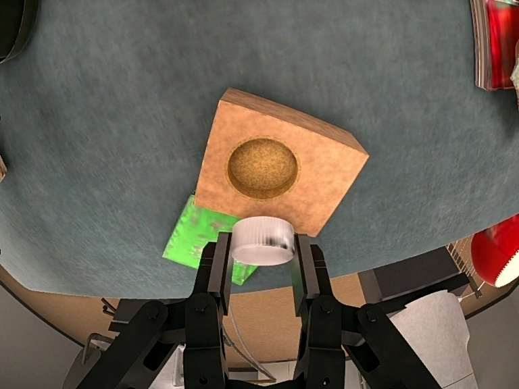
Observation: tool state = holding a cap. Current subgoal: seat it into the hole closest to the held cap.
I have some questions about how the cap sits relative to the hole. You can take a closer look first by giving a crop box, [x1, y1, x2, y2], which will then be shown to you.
[120, 60, 330, 270]
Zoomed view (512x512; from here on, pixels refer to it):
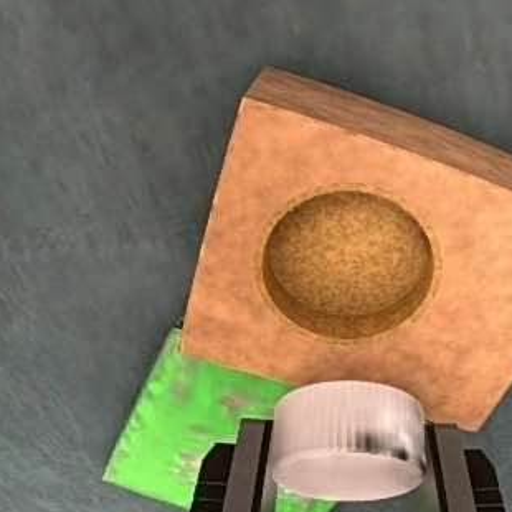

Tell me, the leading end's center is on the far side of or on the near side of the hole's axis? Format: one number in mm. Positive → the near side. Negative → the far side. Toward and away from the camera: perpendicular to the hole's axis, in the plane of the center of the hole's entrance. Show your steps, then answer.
Leading end at (348, 410), hole at (347, 270)
Gap along the axis ≈ 19.2 mm
Pushed straight in, it lands at (349, 354)
Its miss has a component of 84.0 px to the far side
Scale that way ≈ 3.58 px/mm
Offset = 84.0 / 3.58 = 23.5 mm
Final answer: -23.5

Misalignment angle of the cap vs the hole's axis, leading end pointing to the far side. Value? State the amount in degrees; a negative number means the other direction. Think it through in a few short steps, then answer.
Leading end at (348, 410)
10 mm back along its center line: (348, 453)
If it were straight, that would be at (348, 445)
The difference has a component of 11.1 px to the far side
At about 3.21 px/mm, that's 11.1 / 3.21 = 3.5 mm
Its back end leans asin(3.5 / 10) = 20° that way, so its leading end points to the near side
Final answer: -20
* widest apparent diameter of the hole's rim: 172 px
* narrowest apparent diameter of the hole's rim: 147 px
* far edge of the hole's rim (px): (347, 339)
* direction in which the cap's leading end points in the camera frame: [0.02, -0.83, 0.55]
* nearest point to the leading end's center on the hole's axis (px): (347, 322)
